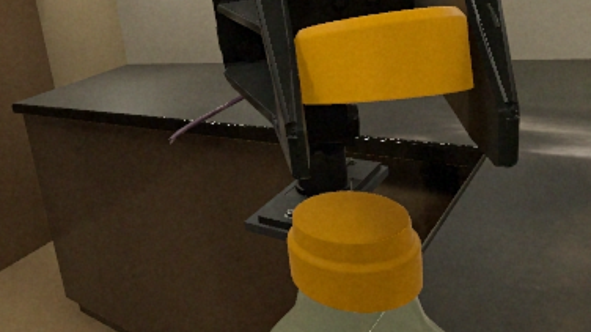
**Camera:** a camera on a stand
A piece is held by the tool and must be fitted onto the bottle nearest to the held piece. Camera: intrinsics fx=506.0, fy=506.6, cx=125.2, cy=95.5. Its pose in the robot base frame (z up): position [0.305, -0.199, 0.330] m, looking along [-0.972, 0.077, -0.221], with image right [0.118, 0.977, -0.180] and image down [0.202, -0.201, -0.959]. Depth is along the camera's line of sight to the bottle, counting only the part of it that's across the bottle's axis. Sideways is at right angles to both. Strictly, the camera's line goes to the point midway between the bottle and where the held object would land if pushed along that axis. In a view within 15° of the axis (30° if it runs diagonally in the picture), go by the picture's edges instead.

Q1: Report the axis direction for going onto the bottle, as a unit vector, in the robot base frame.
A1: [0.00, 0.00, -1.00]
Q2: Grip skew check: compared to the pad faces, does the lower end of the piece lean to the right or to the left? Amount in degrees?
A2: 0.0 degrees
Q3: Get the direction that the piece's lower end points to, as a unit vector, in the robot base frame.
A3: [0.21, -0.08, -0.98]
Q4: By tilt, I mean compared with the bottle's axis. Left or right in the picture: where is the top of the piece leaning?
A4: Left
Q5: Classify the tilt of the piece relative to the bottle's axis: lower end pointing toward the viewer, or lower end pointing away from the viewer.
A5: toward
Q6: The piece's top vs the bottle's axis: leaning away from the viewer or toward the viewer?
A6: away
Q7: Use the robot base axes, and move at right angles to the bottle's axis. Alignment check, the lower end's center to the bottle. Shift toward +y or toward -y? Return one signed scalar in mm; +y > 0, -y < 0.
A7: -3.0
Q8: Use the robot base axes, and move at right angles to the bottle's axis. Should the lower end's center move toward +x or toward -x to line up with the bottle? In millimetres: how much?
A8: 12.6 mm -x
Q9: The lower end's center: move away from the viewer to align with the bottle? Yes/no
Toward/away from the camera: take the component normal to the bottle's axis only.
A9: yes
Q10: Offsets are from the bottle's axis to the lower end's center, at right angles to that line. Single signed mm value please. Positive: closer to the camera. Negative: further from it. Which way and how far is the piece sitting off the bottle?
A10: 9.4
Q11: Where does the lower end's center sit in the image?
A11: (381, 95)
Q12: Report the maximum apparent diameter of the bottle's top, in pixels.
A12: 119
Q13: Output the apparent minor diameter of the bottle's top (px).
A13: 53
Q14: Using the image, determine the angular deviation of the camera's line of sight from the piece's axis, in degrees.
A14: 86.5
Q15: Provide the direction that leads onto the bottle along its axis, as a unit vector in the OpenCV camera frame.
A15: [0.18, 0.96, 0.22]
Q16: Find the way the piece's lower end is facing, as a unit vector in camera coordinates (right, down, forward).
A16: [0.12, 0.99, 0.01]
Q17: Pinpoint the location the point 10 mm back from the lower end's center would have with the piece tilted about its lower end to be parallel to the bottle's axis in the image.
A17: (378, 49)
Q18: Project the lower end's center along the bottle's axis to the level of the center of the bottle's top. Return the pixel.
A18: (391, 235)
